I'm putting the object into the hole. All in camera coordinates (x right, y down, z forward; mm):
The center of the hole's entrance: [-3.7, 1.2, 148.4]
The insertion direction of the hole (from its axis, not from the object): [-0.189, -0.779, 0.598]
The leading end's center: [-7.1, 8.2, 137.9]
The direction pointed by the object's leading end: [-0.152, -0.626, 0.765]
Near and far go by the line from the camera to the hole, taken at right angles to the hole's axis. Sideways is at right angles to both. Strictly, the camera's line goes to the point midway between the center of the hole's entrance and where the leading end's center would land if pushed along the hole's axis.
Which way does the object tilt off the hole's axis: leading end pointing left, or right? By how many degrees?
right, 1 deg

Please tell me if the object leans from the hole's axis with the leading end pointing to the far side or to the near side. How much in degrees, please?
far side, 13 deg

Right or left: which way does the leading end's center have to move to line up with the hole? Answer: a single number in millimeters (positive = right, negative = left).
5.2

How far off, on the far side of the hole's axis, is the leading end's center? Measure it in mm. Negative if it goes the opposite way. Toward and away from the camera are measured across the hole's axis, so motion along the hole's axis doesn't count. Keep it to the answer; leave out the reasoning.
-4.6
